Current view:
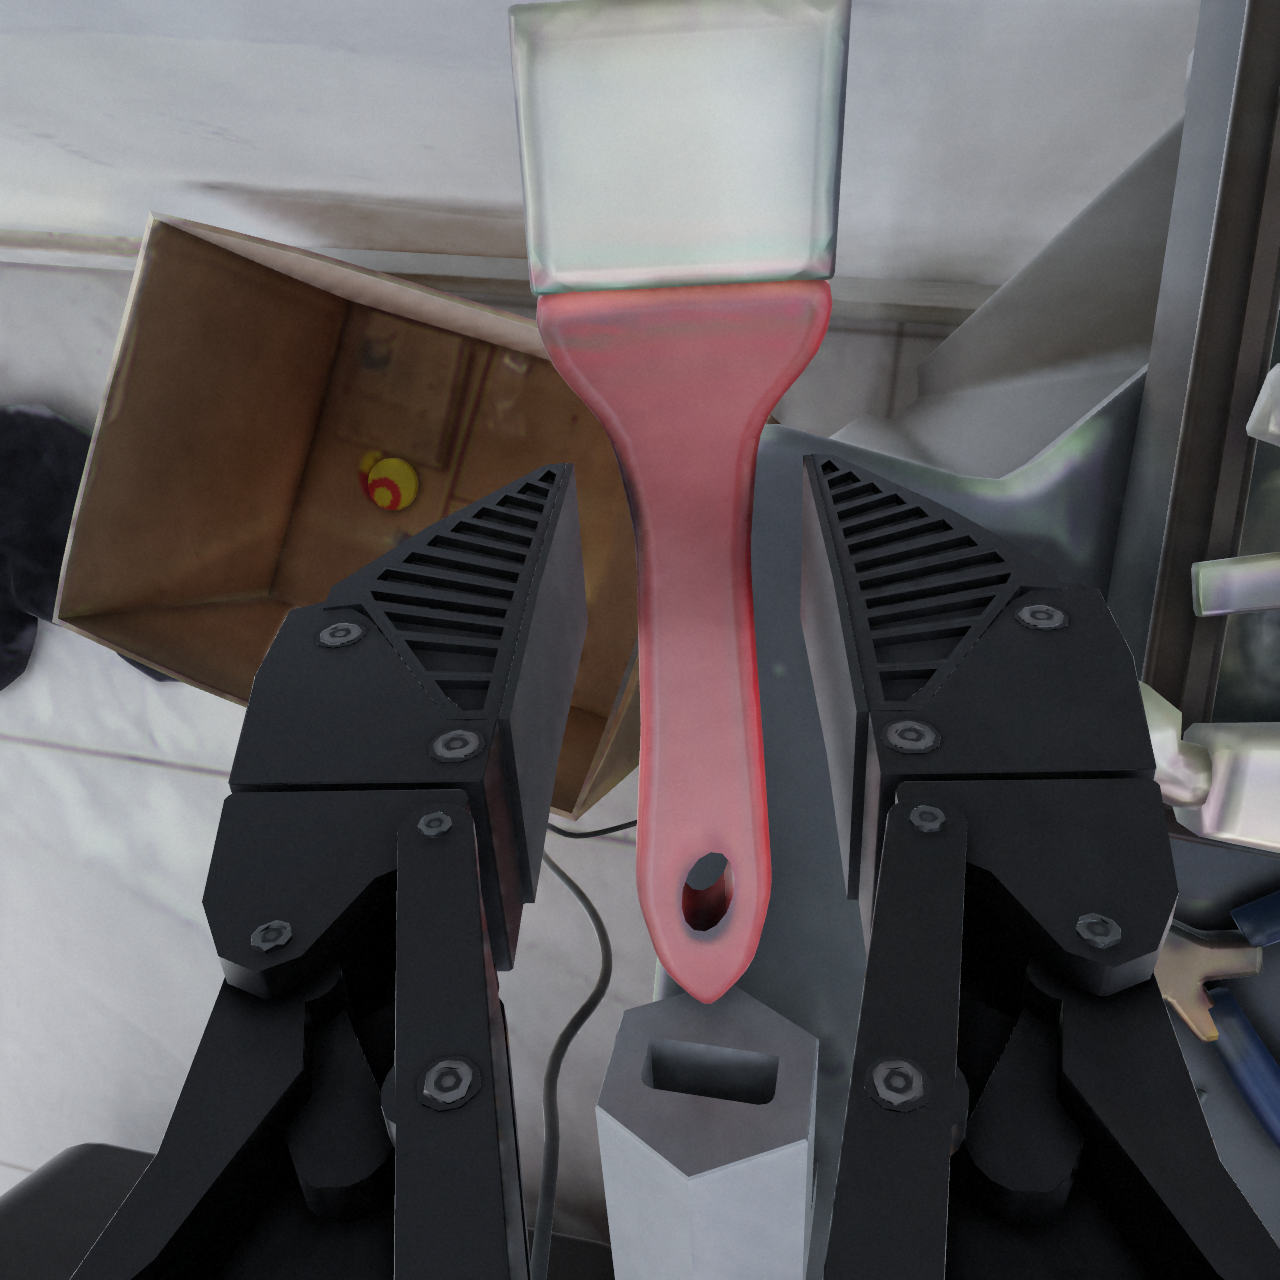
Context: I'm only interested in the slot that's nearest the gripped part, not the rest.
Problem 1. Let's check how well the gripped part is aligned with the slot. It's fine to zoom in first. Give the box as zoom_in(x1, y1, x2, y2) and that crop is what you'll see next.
zoom_in(420, 620, 1030, 1230)
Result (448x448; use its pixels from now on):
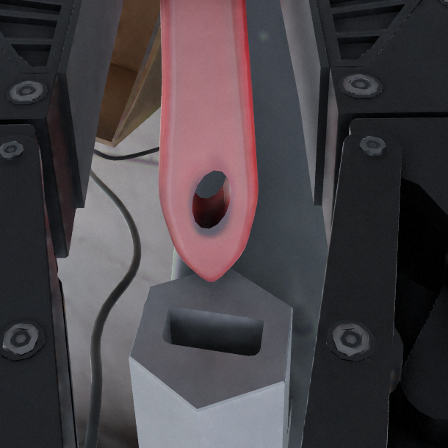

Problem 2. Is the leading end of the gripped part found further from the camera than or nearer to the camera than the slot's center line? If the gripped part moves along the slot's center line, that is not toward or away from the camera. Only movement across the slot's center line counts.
further

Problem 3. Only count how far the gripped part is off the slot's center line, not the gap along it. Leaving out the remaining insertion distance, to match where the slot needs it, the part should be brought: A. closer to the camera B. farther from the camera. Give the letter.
A

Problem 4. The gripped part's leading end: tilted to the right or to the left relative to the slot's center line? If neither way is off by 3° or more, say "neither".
neither

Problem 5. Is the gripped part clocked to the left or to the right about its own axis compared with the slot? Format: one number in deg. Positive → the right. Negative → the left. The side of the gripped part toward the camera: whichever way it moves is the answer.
11

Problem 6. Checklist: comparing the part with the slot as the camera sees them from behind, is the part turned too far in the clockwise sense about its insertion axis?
No

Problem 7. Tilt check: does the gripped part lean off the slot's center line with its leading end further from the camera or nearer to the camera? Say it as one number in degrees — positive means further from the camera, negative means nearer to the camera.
0

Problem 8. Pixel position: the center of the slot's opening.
(212, 330)

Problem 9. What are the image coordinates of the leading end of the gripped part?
(210, 270)

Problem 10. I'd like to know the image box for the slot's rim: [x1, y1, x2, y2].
[159, 305, 264, 357]

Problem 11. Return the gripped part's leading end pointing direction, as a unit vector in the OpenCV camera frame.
[0.05, 0.85, 0.52]

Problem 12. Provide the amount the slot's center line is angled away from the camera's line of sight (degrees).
38

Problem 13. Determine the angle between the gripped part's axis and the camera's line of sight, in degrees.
42

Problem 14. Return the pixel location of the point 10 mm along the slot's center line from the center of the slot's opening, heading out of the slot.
(211, 305)

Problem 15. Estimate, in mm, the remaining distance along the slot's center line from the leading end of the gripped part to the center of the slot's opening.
9.5 mm

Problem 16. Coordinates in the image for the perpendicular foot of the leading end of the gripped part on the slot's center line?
(211, 306)

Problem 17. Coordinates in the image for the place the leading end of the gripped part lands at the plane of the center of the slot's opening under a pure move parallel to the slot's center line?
(211, 294)

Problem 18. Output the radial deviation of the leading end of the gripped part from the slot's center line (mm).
11.6
